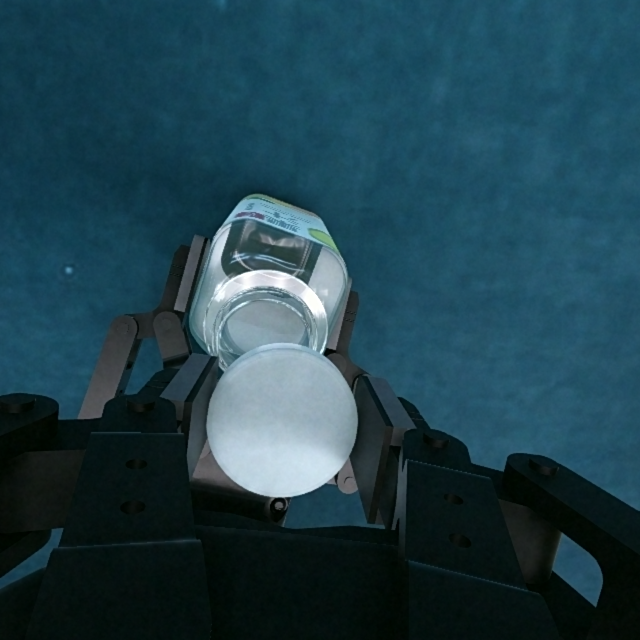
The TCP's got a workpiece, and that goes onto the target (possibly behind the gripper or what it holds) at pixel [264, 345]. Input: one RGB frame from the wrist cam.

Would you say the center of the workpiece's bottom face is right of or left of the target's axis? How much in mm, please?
Right, 6.3 mm

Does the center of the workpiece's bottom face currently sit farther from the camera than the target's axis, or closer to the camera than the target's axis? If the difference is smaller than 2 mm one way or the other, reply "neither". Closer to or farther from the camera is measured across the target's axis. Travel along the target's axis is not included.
Farther

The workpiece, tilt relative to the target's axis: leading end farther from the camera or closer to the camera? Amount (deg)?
Farther, 16 degrees

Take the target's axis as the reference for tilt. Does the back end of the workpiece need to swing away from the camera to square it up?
Yes

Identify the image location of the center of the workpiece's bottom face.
[282, 413]

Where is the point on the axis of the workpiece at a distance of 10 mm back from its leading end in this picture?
[283, 422]

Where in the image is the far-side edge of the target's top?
[262, 389]

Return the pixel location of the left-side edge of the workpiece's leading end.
[210, 410]

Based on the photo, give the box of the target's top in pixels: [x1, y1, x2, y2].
[214, 297, 313, 389]

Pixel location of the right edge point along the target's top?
[314, 347]

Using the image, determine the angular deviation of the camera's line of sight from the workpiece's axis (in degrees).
14 degrees

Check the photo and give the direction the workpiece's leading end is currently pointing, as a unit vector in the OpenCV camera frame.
[-0.09, -0.05, 0.99]

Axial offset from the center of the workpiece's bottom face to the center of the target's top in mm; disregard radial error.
31.8 mm

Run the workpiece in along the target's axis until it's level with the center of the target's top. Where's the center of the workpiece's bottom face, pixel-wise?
[282, 365]

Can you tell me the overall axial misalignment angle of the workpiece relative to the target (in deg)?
16 degrees
